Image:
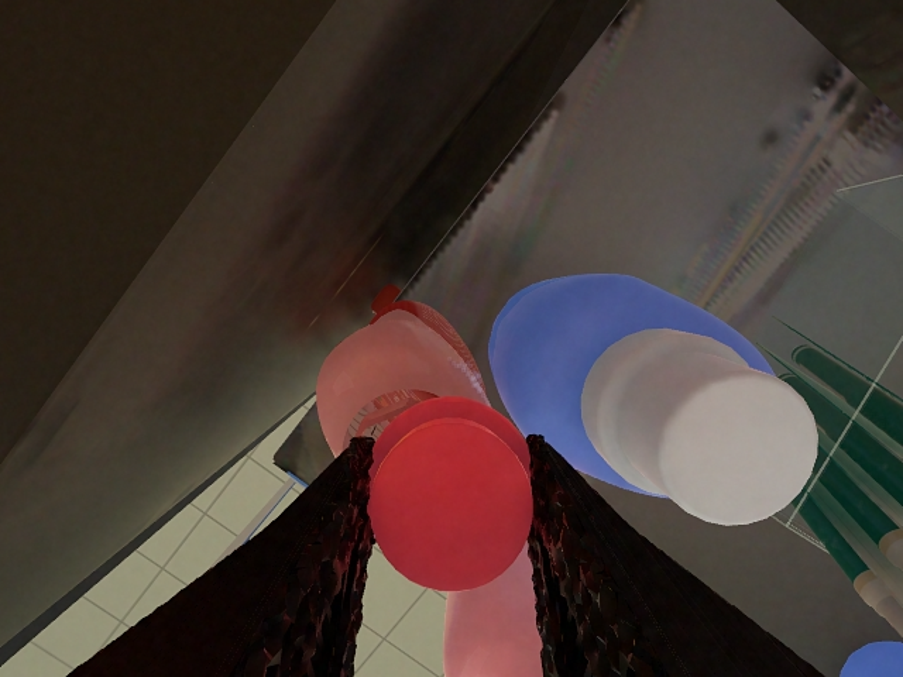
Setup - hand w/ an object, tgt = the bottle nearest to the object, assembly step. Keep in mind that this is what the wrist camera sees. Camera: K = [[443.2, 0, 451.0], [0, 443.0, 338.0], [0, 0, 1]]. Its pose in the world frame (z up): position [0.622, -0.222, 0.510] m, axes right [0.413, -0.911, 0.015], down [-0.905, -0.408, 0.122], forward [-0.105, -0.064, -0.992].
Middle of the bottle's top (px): (406,468)
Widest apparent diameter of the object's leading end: 164 px
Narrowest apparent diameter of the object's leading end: 158 px
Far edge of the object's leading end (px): (443,560)
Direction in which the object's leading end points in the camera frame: [-0.01, 0.12, 0.99]
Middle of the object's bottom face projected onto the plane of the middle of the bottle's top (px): (450,467)
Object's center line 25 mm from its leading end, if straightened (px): (452,539)

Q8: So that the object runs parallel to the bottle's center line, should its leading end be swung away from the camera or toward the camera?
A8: Toward

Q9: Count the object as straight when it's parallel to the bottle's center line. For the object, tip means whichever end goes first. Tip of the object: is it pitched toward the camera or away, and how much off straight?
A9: Away, 14°

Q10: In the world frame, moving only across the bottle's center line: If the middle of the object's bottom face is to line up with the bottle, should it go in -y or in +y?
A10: +y

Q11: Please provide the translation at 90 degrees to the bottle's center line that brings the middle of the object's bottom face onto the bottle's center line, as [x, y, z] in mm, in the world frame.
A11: [-4.4, 9.5, 0.0]

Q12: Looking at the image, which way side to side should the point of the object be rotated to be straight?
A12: Left

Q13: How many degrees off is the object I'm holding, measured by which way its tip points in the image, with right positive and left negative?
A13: 2°

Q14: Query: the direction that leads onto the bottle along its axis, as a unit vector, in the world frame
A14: [0.00, 0.00, -1.00]

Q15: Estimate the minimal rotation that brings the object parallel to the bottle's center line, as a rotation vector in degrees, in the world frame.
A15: [6, -12, 0]

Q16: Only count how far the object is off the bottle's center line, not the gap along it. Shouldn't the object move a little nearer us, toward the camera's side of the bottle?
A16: No

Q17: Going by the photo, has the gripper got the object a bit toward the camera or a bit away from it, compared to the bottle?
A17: A bit toward the camera, 1.0 mm.

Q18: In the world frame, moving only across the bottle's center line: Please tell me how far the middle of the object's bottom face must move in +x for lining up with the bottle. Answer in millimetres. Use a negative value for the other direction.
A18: -4.4

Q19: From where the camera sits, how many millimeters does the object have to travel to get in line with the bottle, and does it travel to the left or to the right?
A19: 10.4 mm, to the left

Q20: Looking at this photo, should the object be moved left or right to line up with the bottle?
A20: It should be moved left.
